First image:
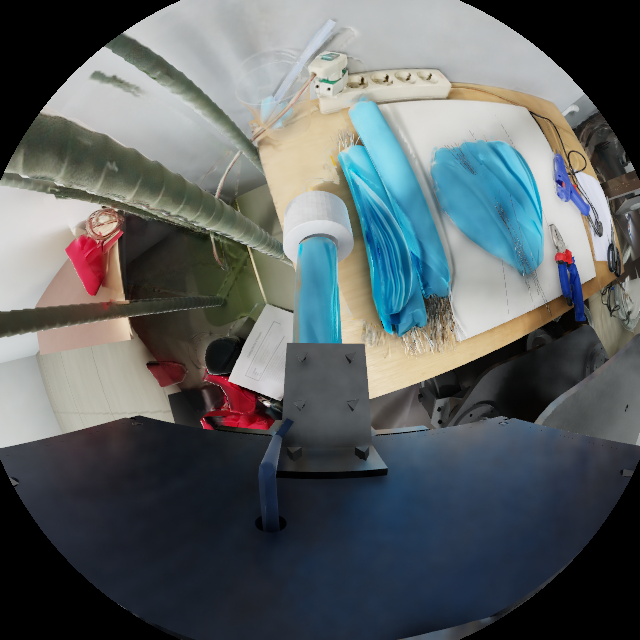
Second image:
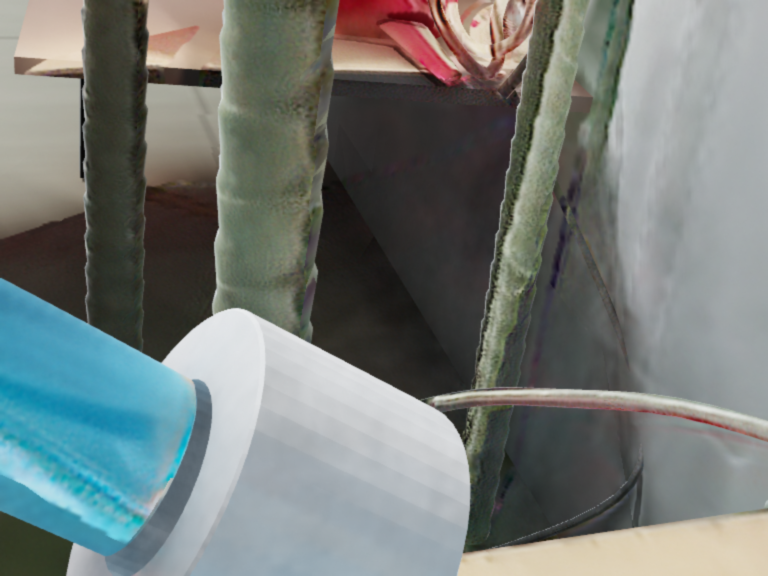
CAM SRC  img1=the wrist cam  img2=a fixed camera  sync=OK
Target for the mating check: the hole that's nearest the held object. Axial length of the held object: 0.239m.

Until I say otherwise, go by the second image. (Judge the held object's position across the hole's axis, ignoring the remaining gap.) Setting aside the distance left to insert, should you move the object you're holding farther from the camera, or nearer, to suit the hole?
Nearer

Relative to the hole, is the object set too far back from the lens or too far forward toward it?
Too far back from the lens, 1.1 mm.

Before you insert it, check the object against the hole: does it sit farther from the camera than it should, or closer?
Farther

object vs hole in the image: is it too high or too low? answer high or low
high

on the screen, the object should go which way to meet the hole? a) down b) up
a

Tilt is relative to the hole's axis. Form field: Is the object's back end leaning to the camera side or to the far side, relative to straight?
The back end leans 3° to the far side.

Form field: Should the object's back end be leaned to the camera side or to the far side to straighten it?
The back end should be leaned 3° to the camera side.
